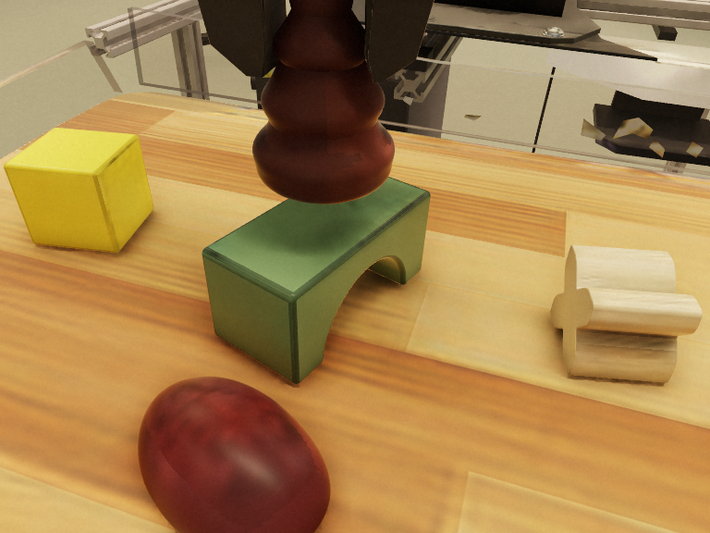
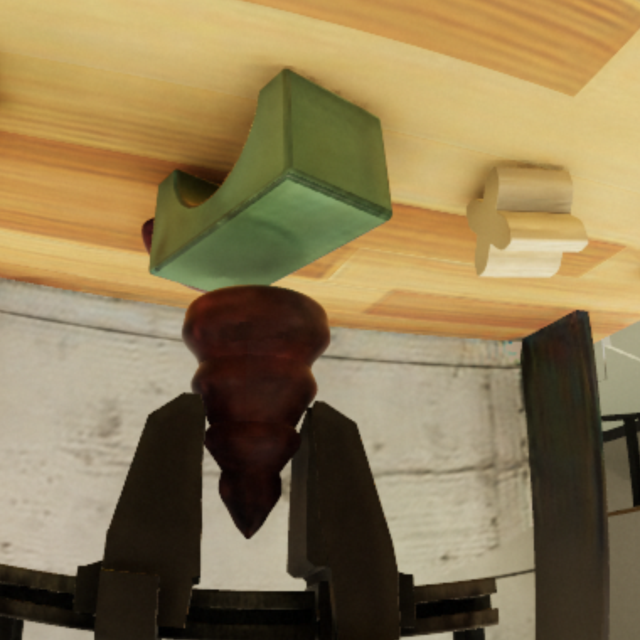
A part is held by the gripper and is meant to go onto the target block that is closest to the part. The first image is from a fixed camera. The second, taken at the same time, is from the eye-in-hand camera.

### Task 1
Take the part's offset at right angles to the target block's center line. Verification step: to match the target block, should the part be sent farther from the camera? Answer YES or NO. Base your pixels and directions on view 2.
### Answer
NO
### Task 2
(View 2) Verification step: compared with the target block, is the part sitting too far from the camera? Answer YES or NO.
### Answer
YES
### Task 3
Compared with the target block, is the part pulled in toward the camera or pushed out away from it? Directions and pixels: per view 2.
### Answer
Pushed out
